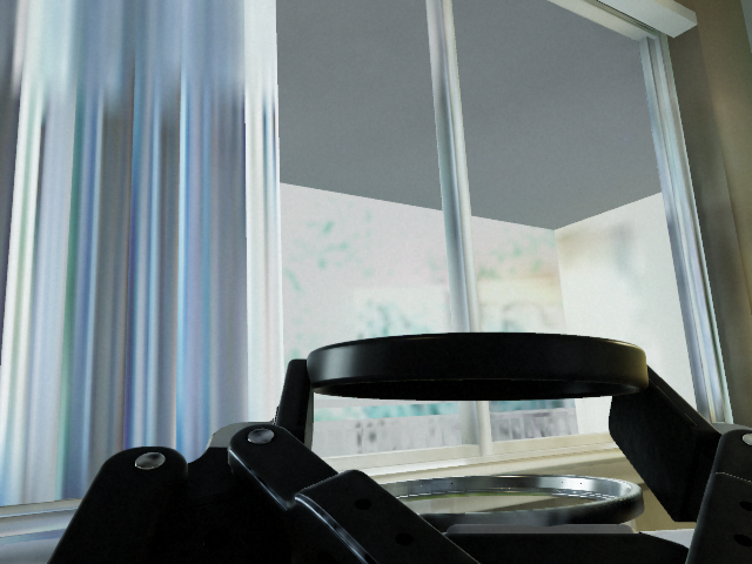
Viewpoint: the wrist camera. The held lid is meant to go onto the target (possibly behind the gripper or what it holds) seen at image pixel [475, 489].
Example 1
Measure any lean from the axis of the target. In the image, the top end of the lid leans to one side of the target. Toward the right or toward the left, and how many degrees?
Toward the right, 3°
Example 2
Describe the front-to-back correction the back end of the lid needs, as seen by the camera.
Leaning toward the camera
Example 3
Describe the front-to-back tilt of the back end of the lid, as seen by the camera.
Leaning away from the camera
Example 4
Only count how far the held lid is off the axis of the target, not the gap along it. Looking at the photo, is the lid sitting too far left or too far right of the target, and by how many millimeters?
Too far right, 0.9 mm
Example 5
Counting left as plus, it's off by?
-0.9 mm
